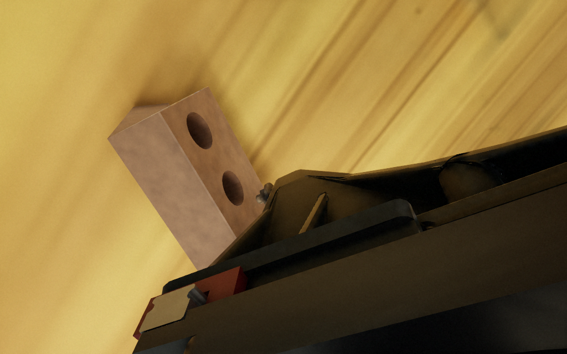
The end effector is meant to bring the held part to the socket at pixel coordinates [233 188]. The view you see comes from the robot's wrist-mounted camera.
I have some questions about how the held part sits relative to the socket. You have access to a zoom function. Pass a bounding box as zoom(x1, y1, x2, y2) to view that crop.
zoom(180, 150, 310, 280)
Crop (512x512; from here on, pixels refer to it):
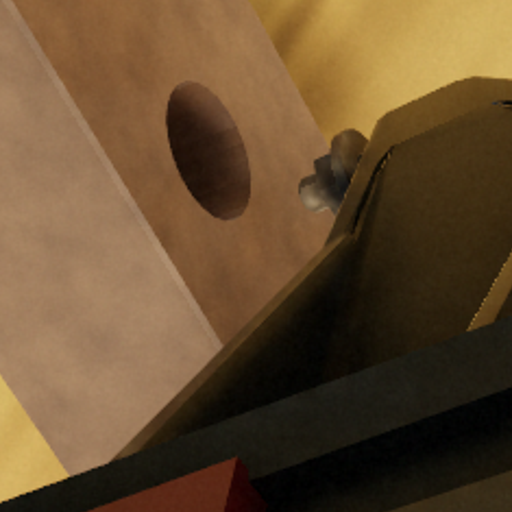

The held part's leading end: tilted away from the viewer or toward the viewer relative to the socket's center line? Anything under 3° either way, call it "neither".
neither

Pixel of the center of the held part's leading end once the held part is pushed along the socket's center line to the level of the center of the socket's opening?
(260, 212)

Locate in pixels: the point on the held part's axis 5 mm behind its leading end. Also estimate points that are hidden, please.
(344, 180)

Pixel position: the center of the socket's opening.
(210, 150)

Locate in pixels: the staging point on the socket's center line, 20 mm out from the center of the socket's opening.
(372, 89)

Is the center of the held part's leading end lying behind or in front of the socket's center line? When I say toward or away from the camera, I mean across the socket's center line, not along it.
behind

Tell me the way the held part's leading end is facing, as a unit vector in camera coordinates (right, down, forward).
[-0.86, 0.36, 0.36]

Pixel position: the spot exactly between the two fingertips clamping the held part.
(507, 96)

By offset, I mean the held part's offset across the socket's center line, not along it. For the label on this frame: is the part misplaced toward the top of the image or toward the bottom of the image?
Bottom

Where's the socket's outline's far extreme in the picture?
(242, 140)

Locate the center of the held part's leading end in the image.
(306, 196)
